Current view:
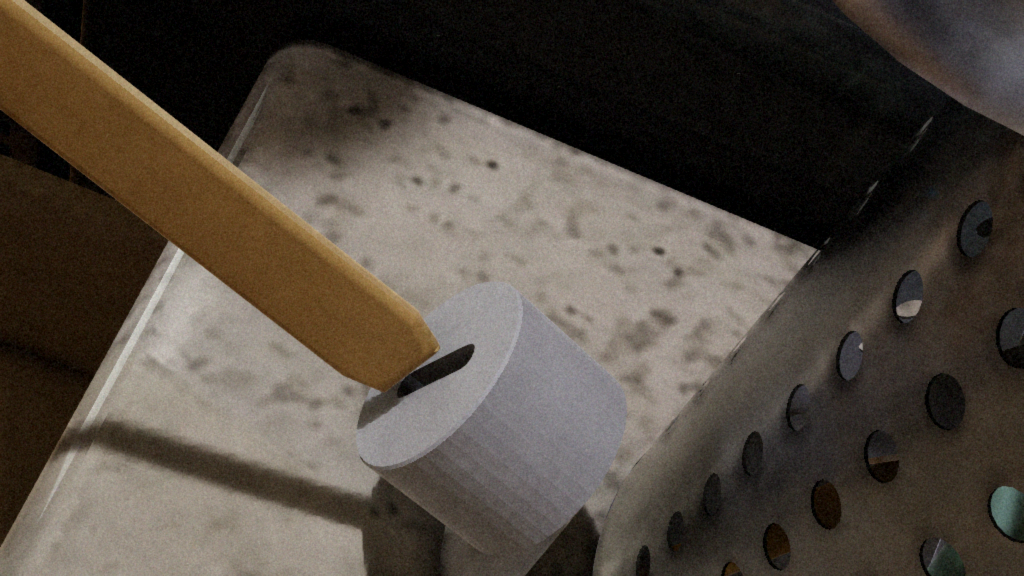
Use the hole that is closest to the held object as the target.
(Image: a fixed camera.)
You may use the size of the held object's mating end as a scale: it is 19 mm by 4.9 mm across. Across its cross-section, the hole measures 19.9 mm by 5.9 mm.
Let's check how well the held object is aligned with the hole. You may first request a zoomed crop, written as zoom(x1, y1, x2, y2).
zoom(170, 110, 600, 540)
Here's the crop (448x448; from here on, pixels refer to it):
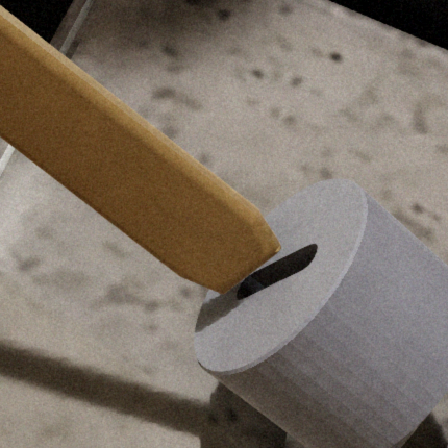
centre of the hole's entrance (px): (276, 271)
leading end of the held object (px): (252, 270)
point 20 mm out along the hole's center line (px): (190, 200)
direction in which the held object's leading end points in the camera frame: [0.68, 0.61, 0.42]
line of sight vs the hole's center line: 65°
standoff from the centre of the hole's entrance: 2.9 mm
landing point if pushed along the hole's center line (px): (265, 280)

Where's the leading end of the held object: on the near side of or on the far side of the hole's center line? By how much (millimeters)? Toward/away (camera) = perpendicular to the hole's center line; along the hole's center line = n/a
1.2 mm to the far side

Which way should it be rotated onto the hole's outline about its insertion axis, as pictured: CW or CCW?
CW

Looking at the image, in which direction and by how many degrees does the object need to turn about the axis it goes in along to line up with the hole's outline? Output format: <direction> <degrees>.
clockwise 16
